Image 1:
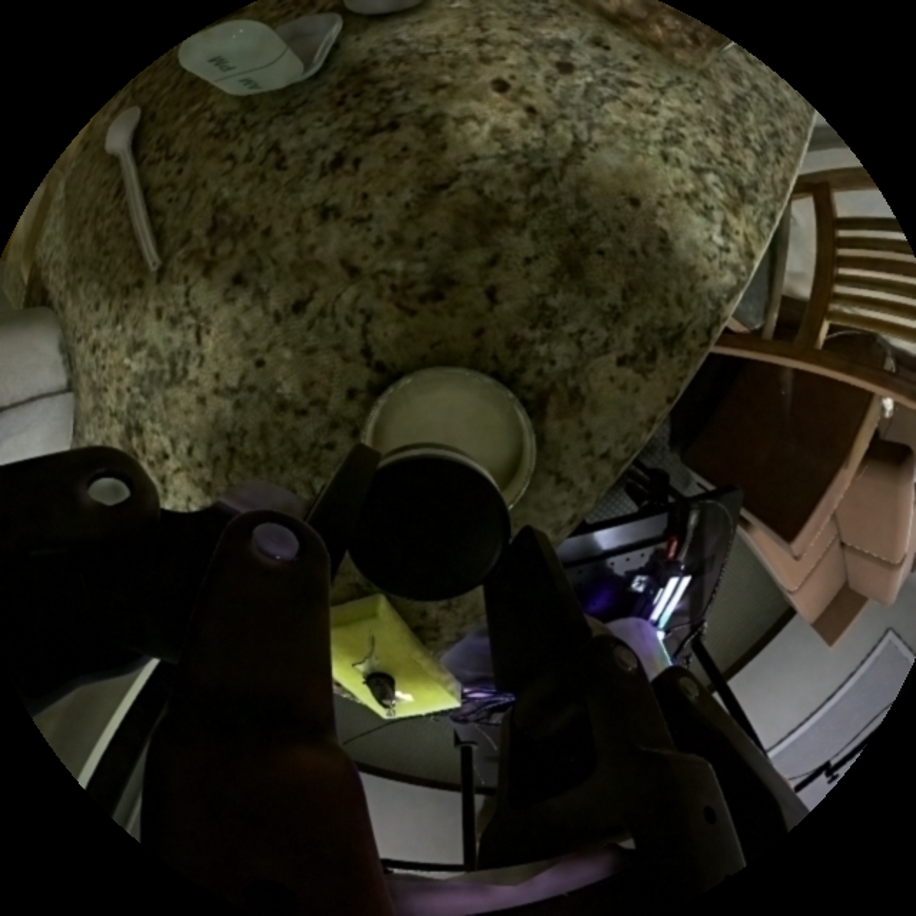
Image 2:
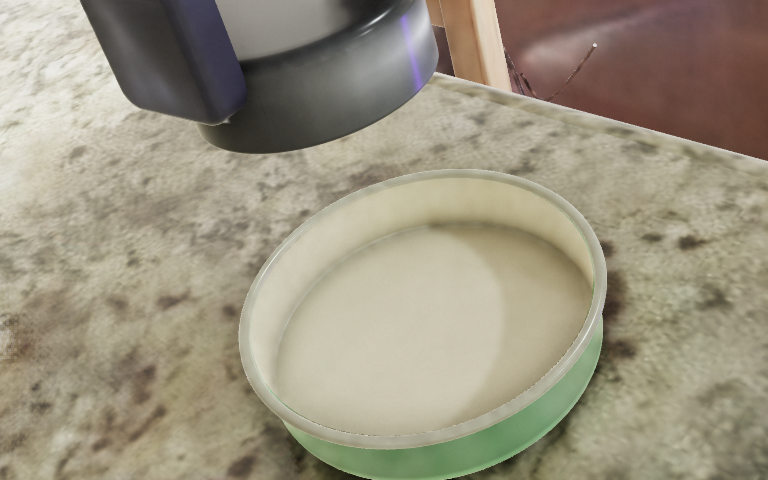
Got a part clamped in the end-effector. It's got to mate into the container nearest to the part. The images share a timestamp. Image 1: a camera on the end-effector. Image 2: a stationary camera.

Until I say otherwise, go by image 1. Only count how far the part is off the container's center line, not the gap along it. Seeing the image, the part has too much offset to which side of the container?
The left
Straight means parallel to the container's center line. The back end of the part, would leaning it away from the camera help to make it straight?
Yes
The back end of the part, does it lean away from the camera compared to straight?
No
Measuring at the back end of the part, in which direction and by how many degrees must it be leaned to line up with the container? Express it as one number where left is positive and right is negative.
+6°
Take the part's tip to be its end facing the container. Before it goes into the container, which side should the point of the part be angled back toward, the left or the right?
It should be angled back toward the right.
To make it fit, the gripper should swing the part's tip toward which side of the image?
Right
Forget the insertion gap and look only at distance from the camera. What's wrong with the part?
Too close to the camera.
